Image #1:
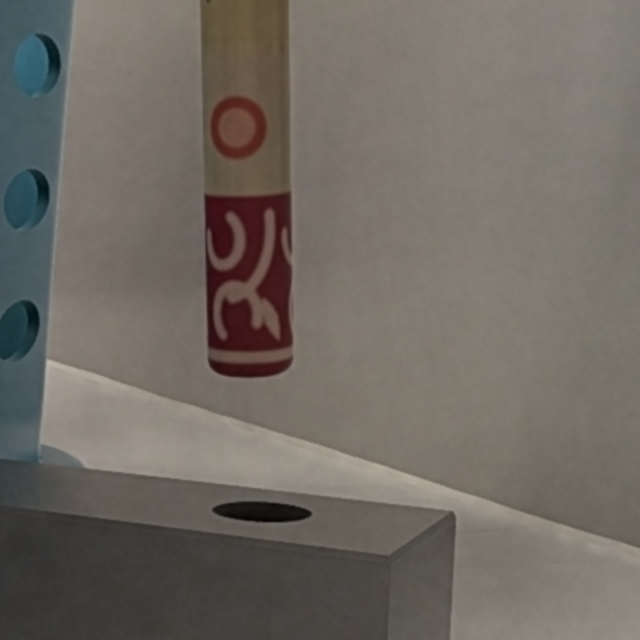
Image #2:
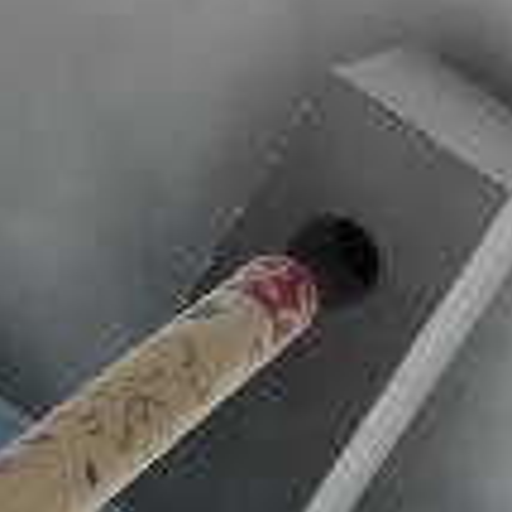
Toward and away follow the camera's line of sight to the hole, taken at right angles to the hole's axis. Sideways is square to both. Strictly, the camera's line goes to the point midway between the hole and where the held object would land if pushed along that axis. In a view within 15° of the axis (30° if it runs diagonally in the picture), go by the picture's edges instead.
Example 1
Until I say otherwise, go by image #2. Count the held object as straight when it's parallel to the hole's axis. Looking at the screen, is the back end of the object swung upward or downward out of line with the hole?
downward

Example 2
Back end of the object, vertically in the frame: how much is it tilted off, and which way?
4°, down

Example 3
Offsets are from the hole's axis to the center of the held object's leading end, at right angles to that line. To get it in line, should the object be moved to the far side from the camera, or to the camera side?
To the camera side, 2 mm.

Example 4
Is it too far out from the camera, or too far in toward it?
Too far out from the camera, 2 mm.

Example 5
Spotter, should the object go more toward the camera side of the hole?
Yes
